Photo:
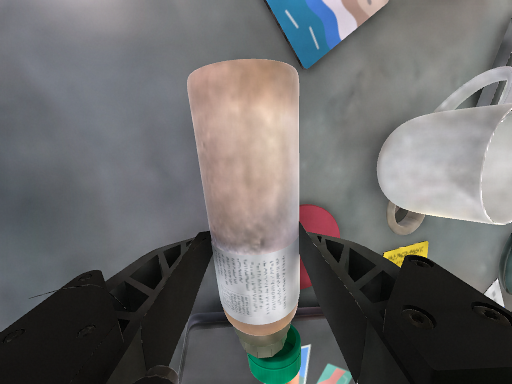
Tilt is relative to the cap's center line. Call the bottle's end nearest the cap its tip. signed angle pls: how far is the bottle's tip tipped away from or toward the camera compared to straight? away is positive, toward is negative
+14.5°
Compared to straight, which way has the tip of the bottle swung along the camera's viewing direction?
Away from the camera
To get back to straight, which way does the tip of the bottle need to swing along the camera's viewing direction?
Toward the camera
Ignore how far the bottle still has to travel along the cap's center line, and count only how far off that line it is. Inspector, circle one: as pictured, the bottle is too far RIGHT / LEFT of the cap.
Left
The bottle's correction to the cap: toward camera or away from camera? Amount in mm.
Away from camera, 2.5 mm.
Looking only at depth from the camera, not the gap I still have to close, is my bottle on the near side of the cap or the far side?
It's on the near side.
